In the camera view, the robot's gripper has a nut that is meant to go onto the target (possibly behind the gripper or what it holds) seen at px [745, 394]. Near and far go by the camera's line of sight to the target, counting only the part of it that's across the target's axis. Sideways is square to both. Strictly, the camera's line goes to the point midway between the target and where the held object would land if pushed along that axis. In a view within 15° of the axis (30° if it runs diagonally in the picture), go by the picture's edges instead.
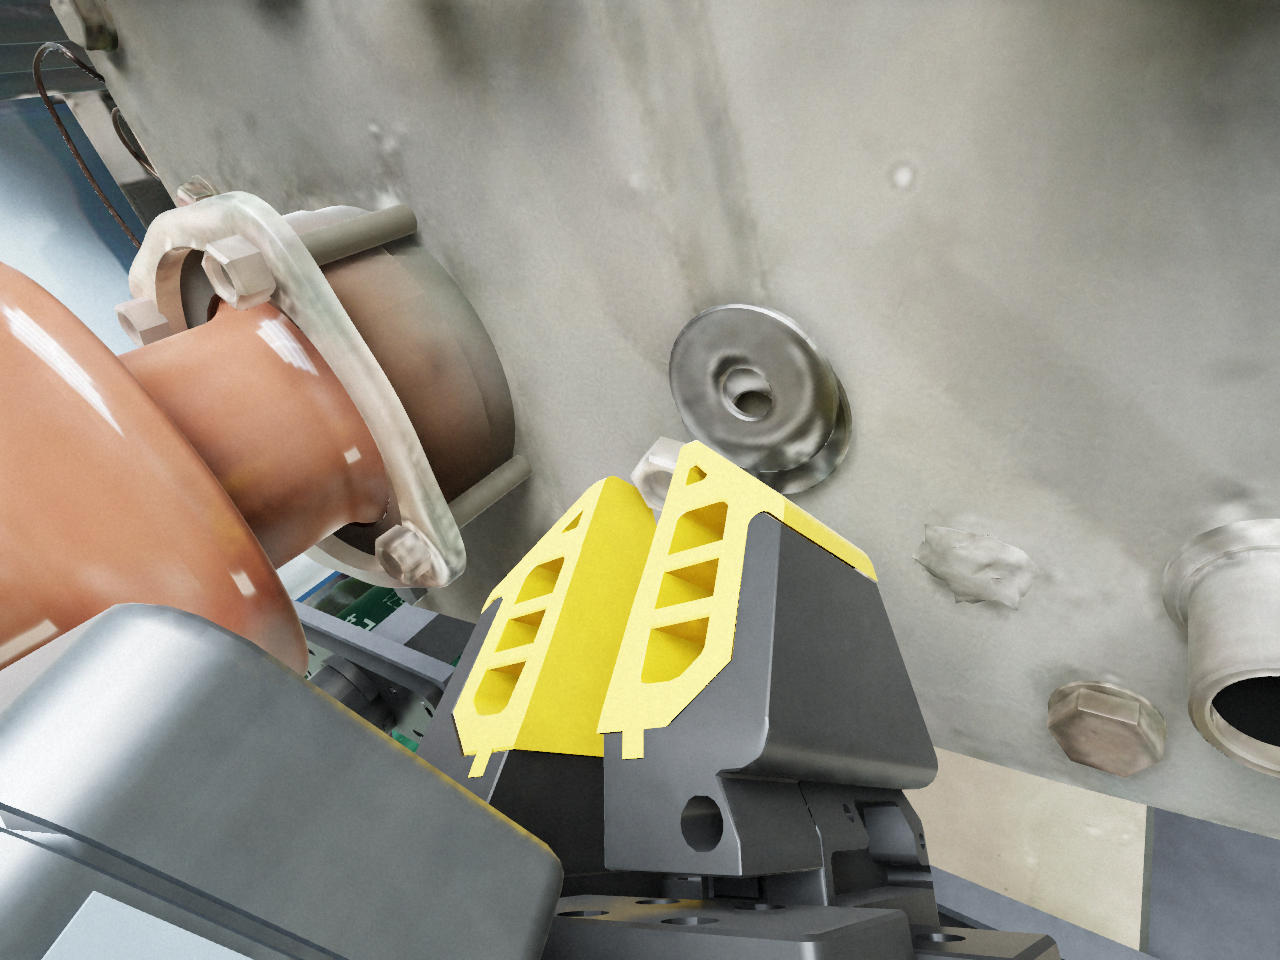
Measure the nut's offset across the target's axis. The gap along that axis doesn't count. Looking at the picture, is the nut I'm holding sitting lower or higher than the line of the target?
lower
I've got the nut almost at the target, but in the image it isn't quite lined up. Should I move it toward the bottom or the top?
top
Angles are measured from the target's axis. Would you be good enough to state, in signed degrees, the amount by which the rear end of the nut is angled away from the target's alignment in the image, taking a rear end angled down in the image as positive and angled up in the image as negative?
+10°
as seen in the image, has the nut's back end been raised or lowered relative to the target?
it's been lowered.
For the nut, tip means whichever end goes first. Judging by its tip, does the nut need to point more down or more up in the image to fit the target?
down
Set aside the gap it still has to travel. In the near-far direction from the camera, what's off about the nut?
It's too far from the camera.
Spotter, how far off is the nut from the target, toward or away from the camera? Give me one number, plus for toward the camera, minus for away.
-7.2 mm
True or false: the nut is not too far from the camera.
False
